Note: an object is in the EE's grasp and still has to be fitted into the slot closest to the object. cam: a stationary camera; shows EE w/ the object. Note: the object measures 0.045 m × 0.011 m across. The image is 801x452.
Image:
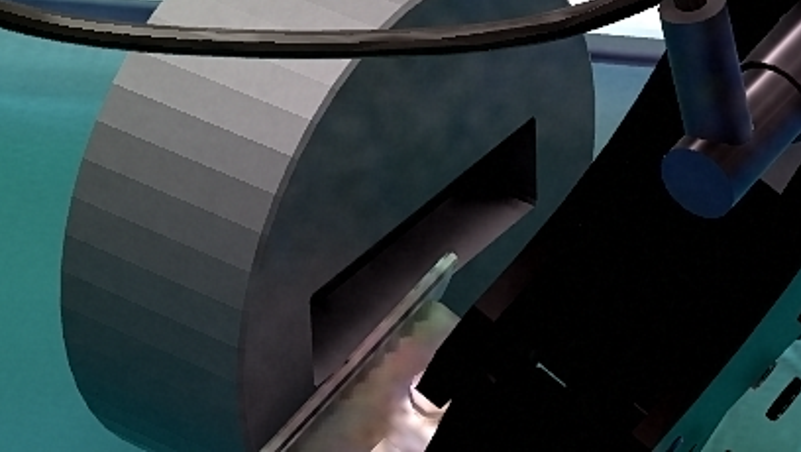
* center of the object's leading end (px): (333, 381)
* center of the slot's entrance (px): (427, 249)
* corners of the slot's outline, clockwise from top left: (309, 296), (535, 114), (537, 204), (314, 388)
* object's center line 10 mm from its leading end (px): (394, 432)
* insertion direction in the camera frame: [-0.79, -0.32, 0.52]
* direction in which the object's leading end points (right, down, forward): [-0.77, -0.62, 0.18]
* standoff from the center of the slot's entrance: 4.0 mm
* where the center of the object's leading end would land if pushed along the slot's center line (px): (308, 370)
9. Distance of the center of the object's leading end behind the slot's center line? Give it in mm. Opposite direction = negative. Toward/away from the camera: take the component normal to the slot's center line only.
-15.6
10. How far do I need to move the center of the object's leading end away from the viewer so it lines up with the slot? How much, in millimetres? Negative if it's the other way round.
+15.6
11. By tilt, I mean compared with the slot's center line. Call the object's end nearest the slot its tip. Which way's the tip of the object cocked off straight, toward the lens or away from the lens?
Toward
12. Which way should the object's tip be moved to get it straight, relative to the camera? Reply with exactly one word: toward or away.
away
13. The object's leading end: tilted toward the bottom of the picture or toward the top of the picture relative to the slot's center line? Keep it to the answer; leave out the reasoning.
up
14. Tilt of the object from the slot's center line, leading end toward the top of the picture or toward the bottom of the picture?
up
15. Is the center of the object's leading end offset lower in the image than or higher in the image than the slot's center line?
lower
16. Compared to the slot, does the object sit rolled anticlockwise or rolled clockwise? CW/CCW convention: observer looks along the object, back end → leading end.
anticlockwise
